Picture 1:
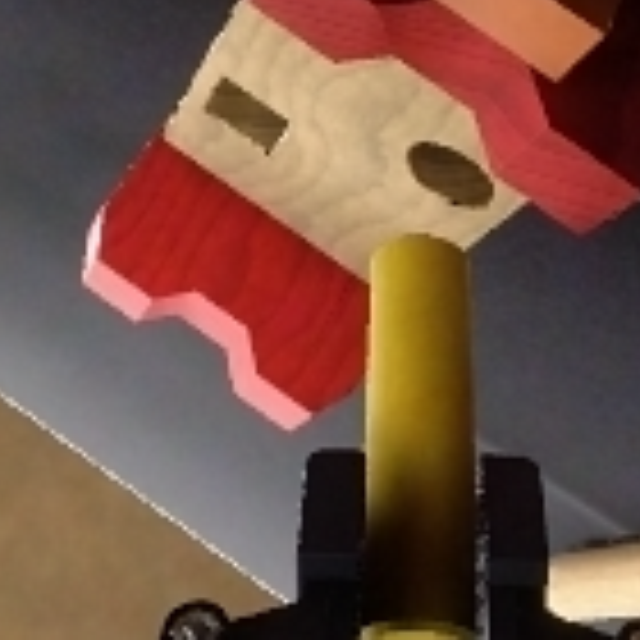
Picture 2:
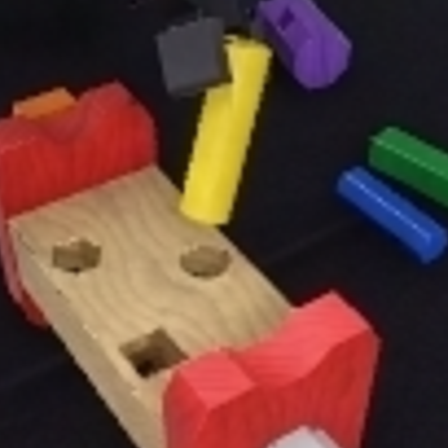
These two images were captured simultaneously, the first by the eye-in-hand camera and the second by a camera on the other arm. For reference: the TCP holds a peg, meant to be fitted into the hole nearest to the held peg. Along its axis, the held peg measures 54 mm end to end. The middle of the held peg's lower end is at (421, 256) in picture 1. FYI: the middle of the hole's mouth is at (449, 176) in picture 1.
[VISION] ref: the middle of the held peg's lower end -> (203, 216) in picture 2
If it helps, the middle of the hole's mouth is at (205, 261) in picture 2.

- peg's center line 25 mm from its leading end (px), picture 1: (420, 416)
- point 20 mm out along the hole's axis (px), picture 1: (397, 275)
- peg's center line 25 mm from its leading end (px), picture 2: (222, 139)
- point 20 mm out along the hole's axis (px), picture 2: (204, 213)
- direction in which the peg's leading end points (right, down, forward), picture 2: [-0.24, 0.87, 0.43]
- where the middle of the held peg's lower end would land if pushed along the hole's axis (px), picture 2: (204, 254)
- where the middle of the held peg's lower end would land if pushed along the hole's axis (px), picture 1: (463, 175)

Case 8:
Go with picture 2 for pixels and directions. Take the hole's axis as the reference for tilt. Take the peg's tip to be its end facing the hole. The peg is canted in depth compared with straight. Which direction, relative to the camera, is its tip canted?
Toward the camera

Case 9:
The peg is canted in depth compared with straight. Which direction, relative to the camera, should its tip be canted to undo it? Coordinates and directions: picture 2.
Away from the camera

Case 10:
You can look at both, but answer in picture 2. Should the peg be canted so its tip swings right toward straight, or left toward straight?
Right

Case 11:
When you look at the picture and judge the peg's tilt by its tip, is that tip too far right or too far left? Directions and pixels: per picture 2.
The tip is too far left.

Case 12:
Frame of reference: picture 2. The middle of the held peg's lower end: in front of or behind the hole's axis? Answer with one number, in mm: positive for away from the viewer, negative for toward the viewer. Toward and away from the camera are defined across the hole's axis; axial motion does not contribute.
+3.1

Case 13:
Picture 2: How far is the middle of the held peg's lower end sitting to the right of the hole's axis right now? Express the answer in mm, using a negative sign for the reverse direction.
-0.1

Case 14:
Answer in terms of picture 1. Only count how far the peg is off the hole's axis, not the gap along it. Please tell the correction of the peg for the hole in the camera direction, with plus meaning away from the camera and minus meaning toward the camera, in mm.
+2.4 mm
